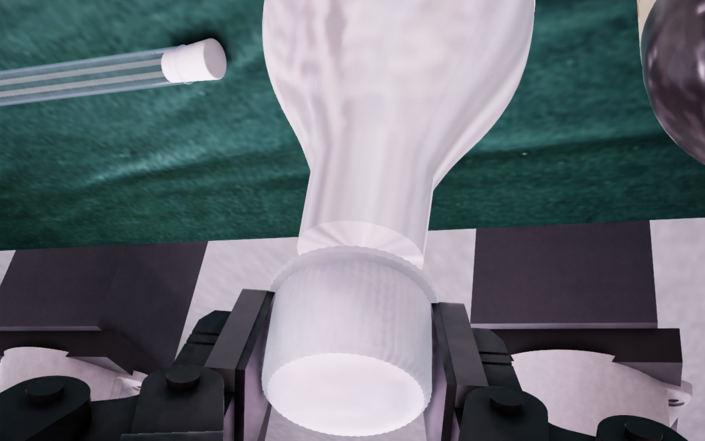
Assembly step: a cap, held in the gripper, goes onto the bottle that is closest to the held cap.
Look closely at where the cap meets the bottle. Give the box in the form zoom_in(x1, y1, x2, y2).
zoom_in(200, 160, 470, 430)
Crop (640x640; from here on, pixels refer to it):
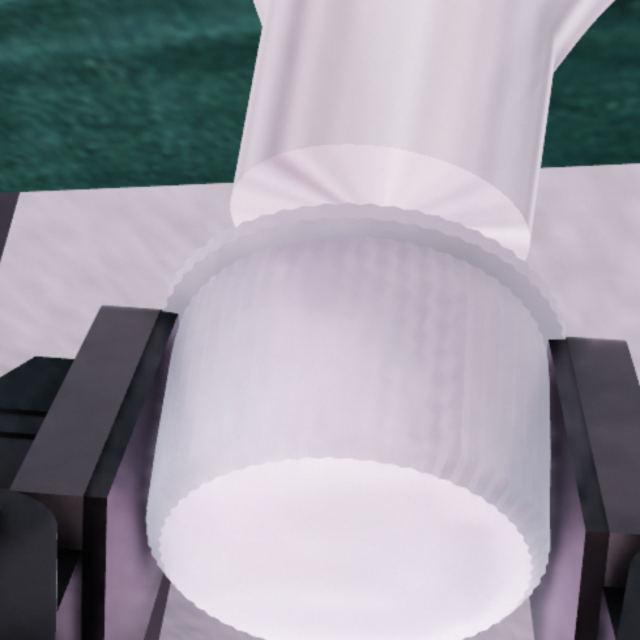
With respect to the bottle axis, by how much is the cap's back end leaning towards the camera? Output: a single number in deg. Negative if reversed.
12
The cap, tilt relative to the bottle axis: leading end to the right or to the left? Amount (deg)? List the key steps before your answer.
Leading end at (363, 337)
20 mm back along its center line: (346, 540)
If it were straight, that would be at (328, 560)
The difference has a component of 15.0 px to the right
At about 12.65 px/mm, that's 15.0 / 12.65 = 1.2 mm
Its back end leans asin(1.2 / 20) = 3° that way, so its leading end points to the left
Final answer: Left, 3°
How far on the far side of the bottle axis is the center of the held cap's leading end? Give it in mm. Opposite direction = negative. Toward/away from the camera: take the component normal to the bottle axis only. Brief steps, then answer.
Leading end at (363, 337), bottle at (379, 230)
Gap along the axis ≈ 8.0 mm
Pushed straight on, it lands at (376, 256)
Its miss has a component of 25.9 px further from the camera
Scale that way ≈ 5.58 px/mm
Offset = 25.9 / 5.58 = 4.6 mm
Final answer: 4.6
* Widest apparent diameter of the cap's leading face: 403 px
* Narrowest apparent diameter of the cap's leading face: 248 px
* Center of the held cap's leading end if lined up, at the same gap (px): (366, 313)
